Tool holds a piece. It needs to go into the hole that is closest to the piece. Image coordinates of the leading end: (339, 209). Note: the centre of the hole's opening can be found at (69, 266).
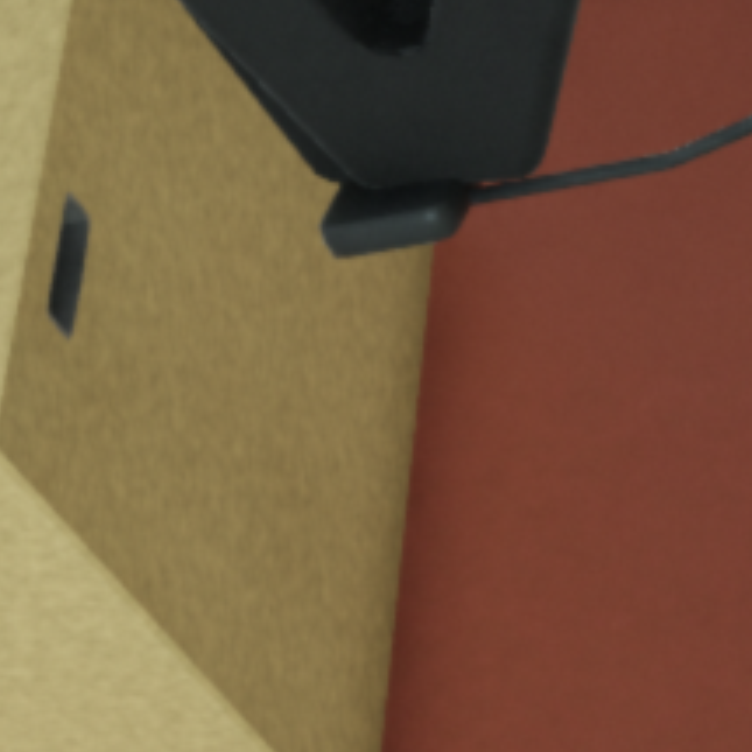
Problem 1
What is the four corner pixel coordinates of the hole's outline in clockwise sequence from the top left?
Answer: (67, 194), (90, 222), (71, 338), (47, 310)
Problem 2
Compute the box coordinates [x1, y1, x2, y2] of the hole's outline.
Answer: [47, 194, 90, 338]
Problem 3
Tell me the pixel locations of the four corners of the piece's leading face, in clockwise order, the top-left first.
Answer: (352, 155), (368, 190), (326, 265), (310, 229)
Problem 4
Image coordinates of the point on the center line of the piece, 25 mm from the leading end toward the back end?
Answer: (643, 152)
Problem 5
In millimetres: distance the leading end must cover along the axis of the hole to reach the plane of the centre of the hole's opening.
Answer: 23.9 mm
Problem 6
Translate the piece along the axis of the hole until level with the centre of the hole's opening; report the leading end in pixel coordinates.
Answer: (68, 263)
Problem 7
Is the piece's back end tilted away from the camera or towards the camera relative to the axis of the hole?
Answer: towards
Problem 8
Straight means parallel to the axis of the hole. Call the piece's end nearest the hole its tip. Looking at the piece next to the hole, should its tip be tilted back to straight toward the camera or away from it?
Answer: Its tip should be tilted back toward the camera.
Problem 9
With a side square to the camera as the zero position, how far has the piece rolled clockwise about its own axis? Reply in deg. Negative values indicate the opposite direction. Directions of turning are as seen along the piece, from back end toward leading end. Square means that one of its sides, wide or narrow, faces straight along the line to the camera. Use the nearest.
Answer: -28
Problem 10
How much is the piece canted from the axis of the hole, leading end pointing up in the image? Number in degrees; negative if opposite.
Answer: 0
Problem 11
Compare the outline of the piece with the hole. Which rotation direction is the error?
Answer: Clockwise
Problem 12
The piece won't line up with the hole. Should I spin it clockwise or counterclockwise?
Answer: Spin it 22° counterclockwise.
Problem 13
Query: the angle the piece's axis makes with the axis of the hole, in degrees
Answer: 3 deg
